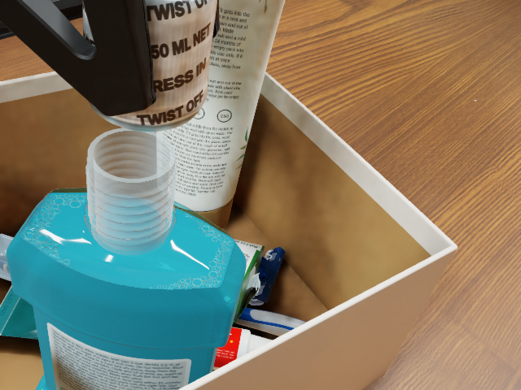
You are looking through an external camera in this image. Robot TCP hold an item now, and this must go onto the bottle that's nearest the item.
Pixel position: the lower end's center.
[145, 98]
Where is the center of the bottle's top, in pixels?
[132, 153]
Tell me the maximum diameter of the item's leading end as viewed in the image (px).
116
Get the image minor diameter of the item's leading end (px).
66
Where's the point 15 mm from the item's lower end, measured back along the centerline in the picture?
[148, 50]
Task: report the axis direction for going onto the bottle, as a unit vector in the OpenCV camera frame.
[-0.16, 0.72, 0.67]
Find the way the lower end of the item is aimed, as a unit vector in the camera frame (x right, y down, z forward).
[-0.18, 0.71, 0.68]
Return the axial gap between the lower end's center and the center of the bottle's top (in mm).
11.3
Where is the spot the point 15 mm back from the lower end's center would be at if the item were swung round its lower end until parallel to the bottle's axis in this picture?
[147, 50]
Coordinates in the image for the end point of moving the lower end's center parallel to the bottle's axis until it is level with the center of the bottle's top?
[144, 131]
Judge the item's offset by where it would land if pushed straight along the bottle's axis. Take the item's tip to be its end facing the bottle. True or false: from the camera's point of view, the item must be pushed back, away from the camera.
False
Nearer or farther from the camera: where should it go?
nearer
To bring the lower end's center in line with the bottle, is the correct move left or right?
left
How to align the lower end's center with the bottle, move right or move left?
left
